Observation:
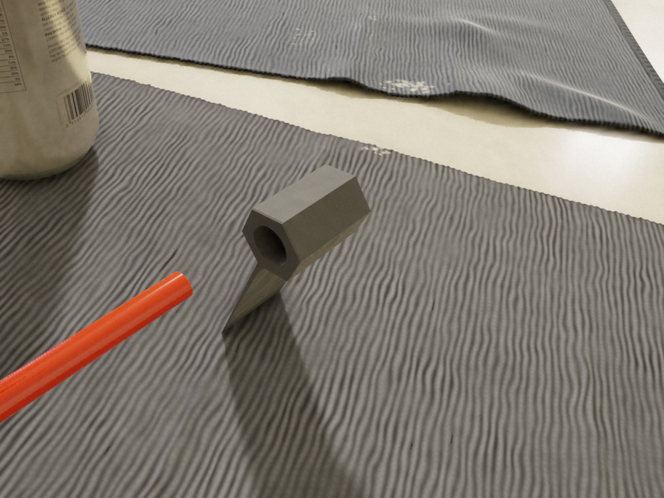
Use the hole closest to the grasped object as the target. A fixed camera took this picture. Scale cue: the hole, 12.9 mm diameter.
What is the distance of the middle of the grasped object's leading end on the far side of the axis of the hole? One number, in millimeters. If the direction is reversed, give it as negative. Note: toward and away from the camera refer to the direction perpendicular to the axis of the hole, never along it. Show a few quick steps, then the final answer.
Leading end at (183, 283), hole at (269, 245)
Gap along the axis ≈ 26.9 mm
Pushed straight in, it lands at (259, 234)
Its miss has a component of 2.3 px to the far side
Scale that way ≈ 1.87 px/mm
Offset = 2.3 / 1.87 = 1.2 mm
Answer: 1.2
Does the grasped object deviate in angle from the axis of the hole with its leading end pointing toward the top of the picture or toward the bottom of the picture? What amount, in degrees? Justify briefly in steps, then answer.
Leading end at (183, 283)
30 mm back along its center line: (76, 352)
If it were straight, that would be at (76, 352)
The difference has a component of 0.0 px toward the bottom of the picture
At about 4.5 px/mm, that's 0.0 / 4.5 = 0.0 mm
Its tail end leans asin(0.0 / 30) = 0° that way
Answer: 0°
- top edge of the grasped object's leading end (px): (175, 271)
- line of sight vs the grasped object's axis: 66°
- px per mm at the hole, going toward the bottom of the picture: 3.6
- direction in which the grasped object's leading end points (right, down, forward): [0.64, -0.47, 0.61]
